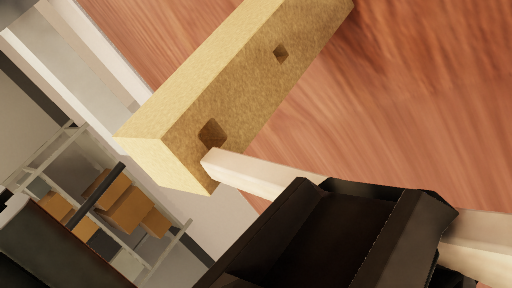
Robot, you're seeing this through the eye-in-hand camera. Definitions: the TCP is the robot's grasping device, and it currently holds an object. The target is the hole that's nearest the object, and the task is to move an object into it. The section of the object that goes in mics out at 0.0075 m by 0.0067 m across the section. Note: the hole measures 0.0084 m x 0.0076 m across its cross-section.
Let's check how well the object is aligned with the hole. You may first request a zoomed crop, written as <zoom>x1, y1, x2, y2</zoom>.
<zoom>150, 90, 320, 260</zoom>
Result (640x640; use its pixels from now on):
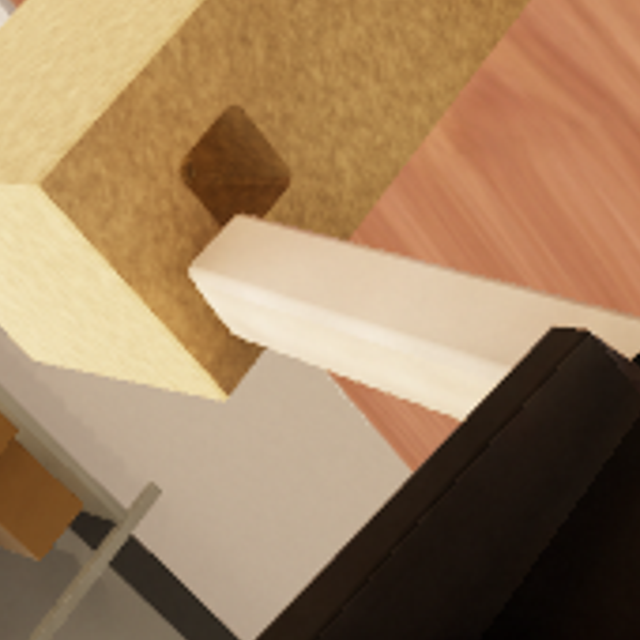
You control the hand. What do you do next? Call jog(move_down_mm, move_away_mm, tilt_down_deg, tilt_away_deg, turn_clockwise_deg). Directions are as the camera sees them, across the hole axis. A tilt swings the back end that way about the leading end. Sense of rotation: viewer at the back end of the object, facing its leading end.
jog(-7.4, 1.0, -7, 2, -1)
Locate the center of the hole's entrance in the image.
(236, 173)
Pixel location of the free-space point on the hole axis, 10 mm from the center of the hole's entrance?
(320, 176)
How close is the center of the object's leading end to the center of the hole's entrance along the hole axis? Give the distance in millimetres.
2.1 mm
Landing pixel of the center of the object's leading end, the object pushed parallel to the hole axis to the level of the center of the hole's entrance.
(219, 271)
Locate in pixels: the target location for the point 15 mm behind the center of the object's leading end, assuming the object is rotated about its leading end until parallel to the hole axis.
(367, 287)
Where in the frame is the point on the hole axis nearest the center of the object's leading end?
(253, 174)
